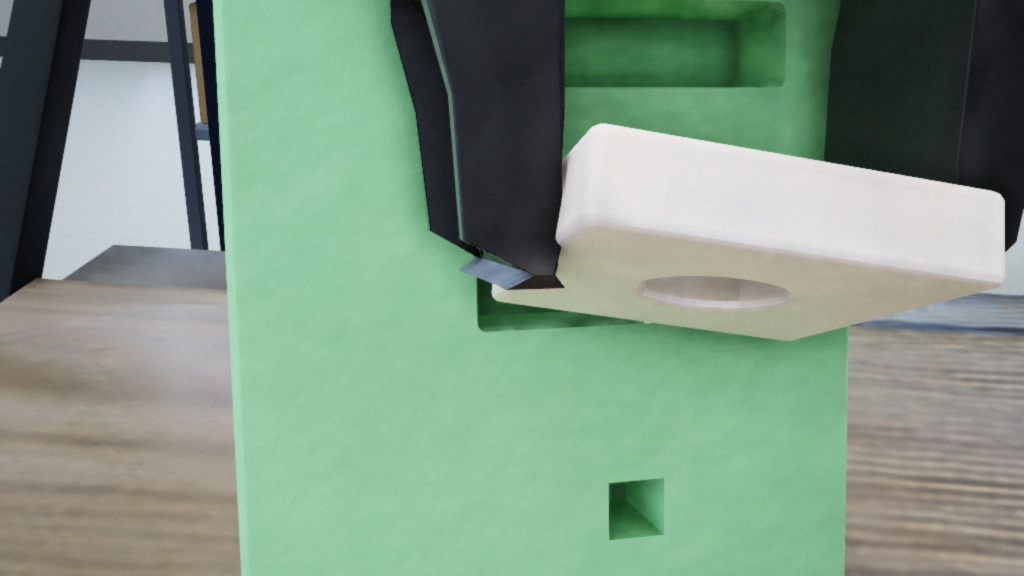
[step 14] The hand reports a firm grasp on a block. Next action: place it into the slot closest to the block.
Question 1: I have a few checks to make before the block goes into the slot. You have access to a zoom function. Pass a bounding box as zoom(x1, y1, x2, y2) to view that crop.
zoom(370, 56, 890, 576)
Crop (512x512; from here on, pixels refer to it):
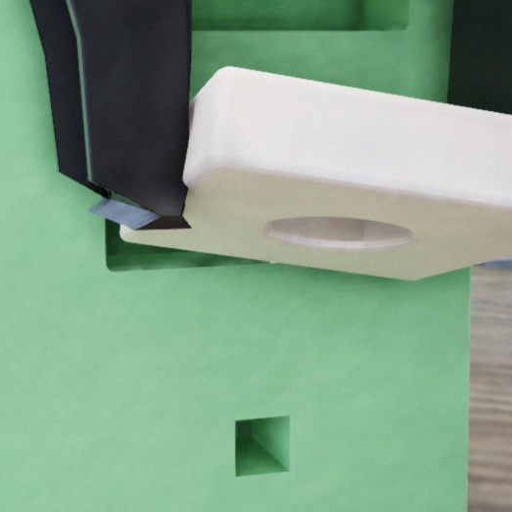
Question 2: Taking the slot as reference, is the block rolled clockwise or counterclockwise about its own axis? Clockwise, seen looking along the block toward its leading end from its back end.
Clockwise
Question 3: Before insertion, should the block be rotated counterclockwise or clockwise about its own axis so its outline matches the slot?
Counterclockwise
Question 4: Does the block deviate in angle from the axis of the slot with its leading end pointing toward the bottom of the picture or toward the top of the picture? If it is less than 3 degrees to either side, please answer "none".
Down
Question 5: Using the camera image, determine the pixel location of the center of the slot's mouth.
[261, 222]
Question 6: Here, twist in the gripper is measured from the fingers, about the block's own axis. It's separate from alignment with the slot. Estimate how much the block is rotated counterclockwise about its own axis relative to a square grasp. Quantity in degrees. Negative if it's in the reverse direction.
-10
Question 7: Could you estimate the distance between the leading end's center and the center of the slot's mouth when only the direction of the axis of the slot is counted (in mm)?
4.4
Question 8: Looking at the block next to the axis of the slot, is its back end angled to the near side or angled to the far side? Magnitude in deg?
4 degrees to the near side
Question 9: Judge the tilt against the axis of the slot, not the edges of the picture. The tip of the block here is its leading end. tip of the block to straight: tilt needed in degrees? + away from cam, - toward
-4°
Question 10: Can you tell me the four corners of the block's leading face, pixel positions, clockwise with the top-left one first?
[124, 170], [416, 215], [414, 282], [116, 242]
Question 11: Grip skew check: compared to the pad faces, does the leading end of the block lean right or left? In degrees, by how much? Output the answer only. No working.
0 degrees
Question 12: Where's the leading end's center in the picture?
[272, 228]
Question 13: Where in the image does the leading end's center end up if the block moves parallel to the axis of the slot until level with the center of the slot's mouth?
[261, 224]
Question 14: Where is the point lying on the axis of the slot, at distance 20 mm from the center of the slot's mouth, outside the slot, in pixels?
[318, 238]
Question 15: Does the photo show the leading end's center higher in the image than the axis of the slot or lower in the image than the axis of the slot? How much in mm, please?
0.3 mm lower
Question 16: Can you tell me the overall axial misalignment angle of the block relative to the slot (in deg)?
16
